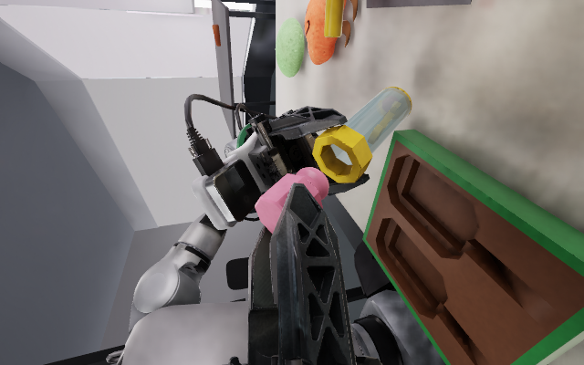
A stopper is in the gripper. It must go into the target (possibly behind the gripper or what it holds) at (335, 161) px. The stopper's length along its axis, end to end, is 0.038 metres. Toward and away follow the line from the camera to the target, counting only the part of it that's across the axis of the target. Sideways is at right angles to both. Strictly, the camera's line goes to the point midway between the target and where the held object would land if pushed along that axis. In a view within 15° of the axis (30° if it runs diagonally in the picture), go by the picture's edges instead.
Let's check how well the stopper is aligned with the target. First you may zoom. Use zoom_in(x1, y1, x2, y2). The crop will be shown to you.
zoom_in(230, 120, 390, 280)
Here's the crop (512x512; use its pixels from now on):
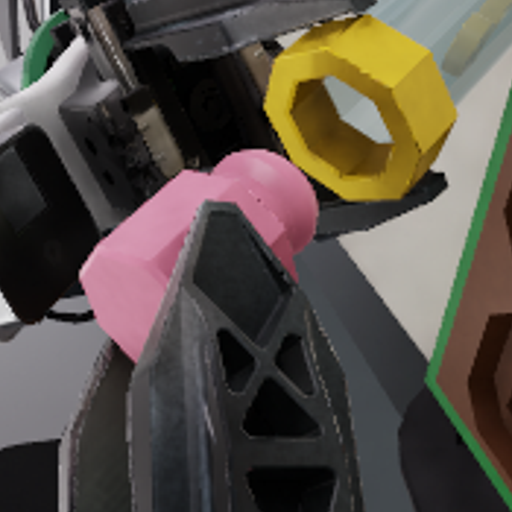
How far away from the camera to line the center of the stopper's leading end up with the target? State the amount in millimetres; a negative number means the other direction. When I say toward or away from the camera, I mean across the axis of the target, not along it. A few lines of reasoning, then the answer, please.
Leading end at [274, 192], target at [337, 130]
Gap along the axis ≈ 22.0 mm
Pushed straight in, it lands at [341, 127]
Its miss has a component of 5.3 px towards the camera
Scale that way ≈ 3.24 px/mm
Offset = 5.3 / 3.24 = 1.6 mm
Answer: 1.6
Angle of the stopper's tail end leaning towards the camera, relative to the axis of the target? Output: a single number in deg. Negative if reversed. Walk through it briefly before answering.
If it were straight, the stopper would be seen about 57° from end-on
It's seen about 50° from end-on
Its tail end leans 57 - 50 = 7° towards the camera, so its leading end points away from the camera
Answer: 7
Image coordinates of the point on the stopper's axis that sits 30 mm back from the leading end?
[174, 292]
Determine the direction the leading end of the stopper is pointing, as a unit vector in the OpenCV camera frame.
[0.60, -0.55, 0.58]
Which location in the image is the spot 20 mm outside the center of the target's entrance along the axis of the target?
[277, 188]
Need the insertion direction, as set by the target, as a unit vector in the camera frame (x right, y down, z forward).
[0.65, -0.59, 0.49]
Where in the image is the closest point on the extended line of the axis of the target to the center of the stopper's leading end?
[270, 194]
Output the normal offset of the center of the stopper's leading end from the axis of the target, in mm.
1.6 mm
